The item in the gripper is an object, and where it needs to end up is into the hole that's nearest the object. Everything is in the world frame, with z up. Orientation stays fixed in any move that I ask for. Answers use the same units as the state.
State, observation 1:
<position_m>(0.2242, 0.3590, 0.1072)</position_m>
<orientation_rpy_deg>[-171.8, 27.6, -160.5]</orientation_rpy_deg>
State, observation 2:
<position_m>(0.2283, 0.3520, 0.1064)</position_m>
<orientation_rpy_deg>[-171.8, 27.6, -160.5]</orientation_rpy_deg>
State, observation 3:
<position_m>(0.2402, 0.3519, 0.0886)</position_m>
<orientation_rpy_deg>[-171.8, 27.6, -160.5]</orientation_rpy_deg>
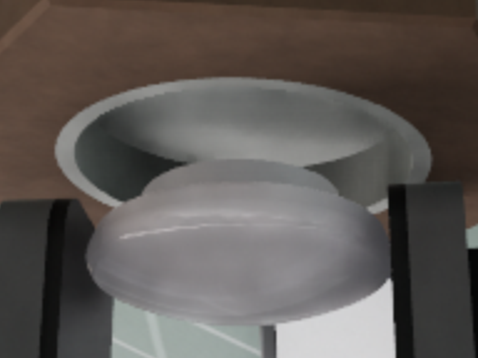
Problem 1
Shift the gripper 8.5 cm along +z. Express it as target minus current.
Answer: (0.0000, 0.0000, 0.0850)

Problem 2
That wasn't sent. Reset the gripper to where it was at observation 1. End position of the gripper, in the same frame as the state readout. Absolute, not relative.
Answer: (0.2242, 0.3590, 0.1072)
